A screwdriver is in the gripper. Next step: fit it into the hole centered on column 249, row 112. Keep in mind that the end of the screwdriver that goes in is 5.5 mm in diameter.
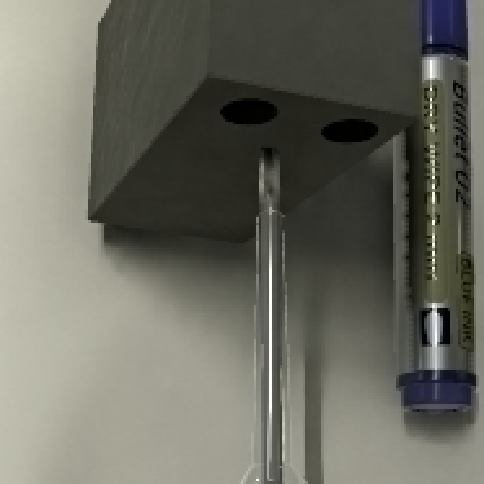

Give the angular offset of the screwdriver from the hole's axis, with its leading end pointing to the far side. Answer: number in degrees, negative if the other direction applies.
3

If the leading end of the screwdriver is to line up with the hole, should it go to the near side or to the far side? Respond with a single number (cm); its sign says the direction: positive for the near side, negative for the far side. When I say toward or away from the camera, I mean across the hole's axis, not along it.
0.7

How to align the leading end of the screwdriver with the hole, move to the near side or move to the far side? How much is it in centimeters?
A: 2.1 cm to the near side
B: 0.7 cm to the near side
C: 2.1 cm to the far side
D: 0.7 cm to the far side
B
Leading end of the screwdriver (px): (269, 147)
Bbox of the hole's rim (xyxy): [220, 99, 278, 125]
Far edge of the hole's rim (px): (249, 125)
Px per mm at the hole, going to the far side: 2.5
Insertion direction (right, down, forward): [0.05, -0.98, 0.18]
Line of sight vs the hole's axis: 64°
